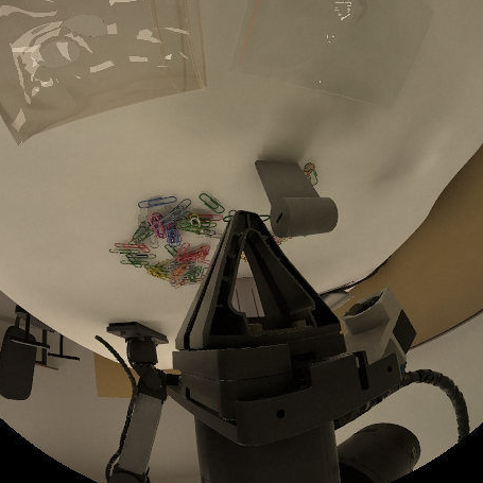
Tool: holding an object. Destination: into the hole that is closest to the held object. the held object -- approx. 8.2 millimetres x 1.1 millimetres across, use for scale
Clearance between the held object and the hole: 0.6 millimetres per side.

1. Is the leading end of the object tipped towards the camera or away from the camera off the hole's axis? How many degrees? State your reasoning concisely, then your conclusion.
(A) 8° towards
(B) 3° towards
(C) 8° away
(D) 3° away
If it were straight, the object would be seen about 62° from end-on
It's seen about 54° from end-on
Its back end leans 62 - 54 = 8° towards the camera, so its leading end points away from the camera
=> C

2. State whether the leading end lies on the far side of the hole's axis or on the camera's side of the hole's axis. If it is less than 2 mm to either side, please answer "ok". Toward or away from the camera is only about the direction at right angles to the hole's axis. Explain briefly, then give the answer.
Leading end at (269, 218), hole at (279, 218)
Gap along the axis ≈ 3.1 mm
Pushed straight in, it lands at (273, 218)
Its miss has a component of 5.7 px away from the camera
Scale that way ≈ 0.83 px/mm
Offset = 5.7 / 0.83 = 6.9 mm
=> far side

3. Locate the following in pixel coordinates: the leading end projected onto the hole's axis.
(274, 218)
